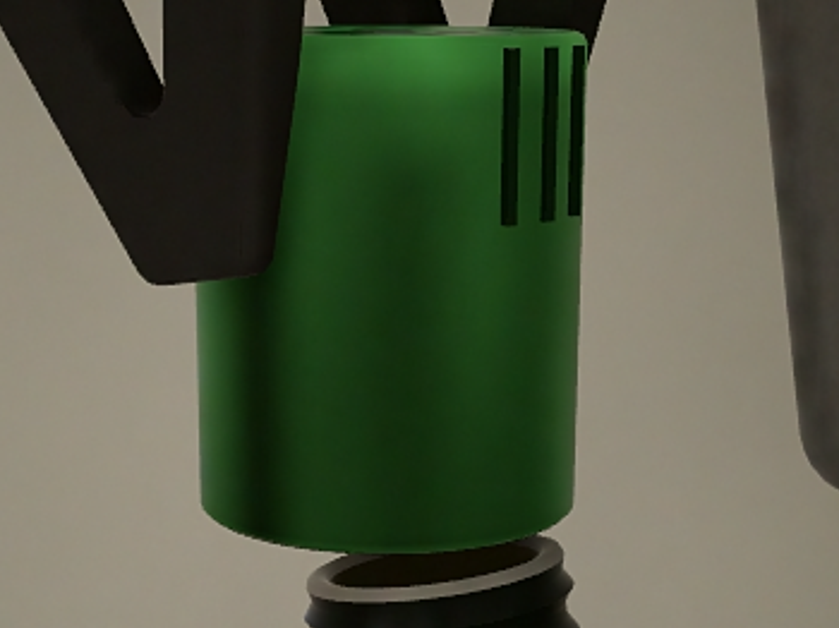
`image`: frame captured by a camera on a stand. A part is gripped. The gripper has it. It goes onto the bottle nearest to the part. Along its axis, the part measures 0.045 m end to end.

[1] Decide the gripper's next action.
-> Swing the part's rear end 7.8° left and 5.8° farther from the camera, pivoting on its bottom. Shift the part 0.0037 m right and 0.0042 m closer to the camera. Then guide it straight on.
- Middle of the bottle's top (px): (433,558)
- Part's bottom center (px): (387,501)
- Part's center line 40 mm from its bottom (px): (388,86)
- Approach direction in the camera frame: [0.13, 0.98, 0.16]
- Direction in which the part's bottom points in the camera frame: [0.00, 0.96, 0.26]
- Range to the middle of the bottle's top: 18.4 cm
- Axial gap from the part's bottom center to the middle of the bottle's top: 0.0054 m
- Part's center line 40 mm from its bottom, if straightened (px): (330,90)
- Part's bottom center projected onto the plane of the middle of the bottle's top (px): (394,555)
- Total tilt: 9.7°
